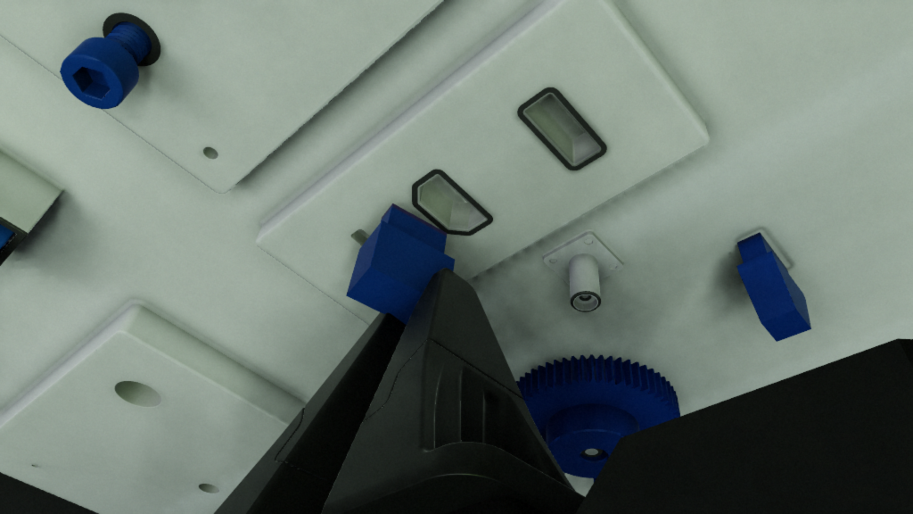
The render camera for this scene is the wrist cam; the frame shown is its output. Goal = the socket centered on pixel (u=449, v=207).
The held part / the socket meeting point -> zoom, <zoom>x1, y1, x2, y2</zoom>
<zoom>230, 100, 500, 370</zoom>
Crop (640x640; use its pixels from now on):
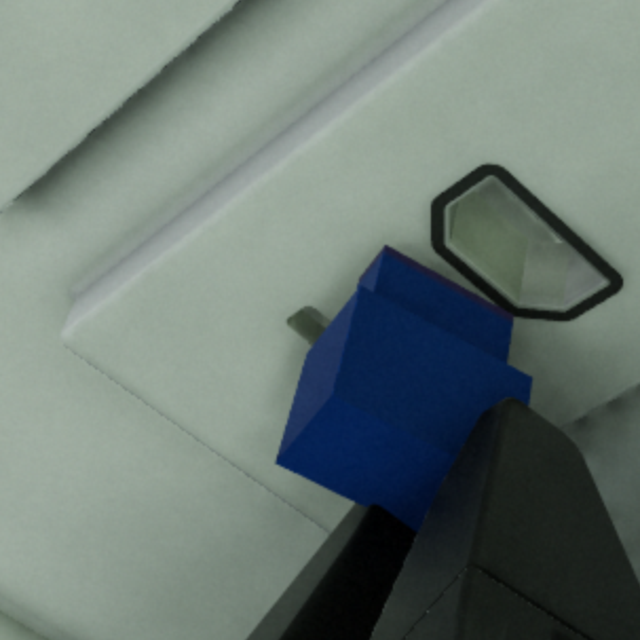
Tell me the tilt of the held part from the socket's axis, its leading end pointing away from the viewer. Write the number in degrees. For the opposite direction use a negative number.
1
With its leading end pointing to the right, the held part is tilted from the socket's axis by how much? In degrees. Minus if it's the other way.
0
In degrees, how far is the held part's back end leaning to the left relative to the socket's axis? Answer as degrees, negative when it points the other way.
0
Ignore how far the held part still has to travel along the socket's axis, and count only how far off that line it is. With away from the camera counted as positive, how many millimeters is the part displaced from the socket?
5 mm
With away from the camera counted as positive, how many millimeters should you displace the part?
-5 mm
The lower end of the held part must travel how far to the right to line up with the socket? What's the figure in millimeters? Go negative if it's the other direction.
9
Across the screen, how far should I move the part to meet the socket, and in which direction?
9 mm to the right
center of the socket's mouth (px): (520, 253)
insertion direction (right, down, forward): [0.09, -0.70, 0.71]
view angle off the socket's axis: 40 degrees
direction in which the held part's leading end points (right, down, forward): [0.09, -0.69, 0.72]
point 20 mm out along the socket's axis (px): (500, 379)
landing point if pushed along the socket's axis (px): (439, 270)
